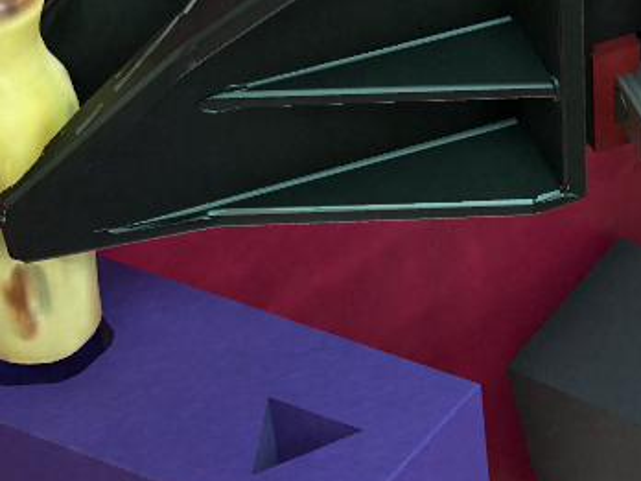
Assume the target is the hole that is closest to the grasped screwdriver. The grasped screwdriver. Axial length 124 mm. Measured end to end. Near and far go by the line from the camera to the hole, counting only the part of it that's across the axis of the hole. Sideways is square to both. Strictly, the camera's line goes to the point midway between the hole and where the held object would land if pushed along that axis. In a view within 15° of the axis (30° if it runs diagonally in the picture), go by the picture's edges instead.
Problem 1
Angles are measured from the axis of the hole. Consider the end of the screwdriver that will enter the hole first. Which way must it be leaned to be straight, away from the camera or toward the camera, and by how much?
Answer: Toward the camera, 8°
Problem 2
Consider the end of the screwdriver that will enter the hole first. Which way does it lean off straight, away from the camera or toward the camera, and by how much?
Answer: Away from the camera, 8°
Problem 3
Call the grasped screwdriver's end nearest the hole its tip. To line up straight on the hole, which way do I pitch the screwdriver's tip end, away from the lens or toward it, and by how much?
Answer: Toward the lens, 8°
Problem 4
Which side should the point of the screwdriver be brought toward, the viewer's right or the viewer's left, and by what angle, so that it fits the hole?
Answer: The viewer's right, 2°
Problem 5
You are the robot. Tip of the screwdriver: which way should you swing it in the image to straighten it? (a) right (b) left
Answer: a
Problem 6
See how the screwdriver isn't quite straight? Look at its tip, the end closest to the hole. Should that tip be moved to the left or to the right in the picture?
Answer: Right
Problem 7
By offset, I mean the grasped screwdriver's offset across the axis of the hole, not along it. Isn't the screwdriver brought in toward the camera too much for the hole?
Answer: Yes
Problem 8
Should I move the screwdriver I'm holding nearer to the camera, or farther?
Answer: I should move it farther.
